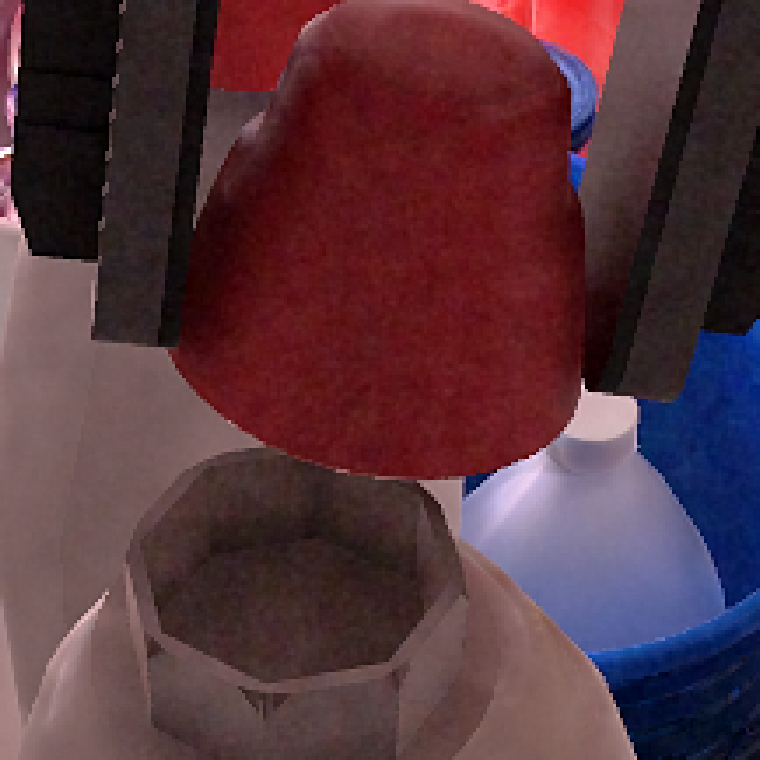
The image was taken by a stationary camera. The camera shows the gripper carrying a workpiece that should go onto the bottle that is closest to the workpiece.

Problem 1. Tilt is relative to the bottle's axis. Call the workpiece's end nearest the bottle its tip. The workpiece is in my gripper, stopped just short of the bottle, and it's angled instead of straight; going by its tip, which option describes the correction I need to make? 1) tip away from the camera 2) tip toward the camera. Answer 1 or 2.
1
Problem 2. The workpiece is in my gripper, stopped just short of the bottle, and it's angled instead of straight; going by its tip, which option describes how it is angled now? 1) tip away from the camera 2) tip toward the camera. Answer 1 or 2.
2
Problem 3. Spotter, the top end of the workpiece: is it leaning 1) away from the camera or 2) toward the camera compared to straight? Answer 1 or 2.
1
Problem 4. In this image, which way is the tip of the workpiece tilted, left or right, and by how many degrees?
Left, 9.6 degrees
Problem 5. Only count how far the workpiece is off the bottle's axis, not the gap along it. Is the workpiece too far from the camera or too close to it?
Too far from the camera, by 14 mm.
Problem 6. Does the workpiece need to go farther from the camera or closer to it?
Closer to the camera, by 14 mm.
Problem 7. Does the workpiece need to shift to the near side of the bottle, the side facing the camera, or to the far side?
near
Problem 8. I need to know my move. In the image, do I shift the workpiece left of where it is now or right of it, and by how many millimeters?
Left of it, 6 mm
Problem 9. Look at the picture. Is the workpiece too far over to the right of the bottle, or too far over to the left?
right
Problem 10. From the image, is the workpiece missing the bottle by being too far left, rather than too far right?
No
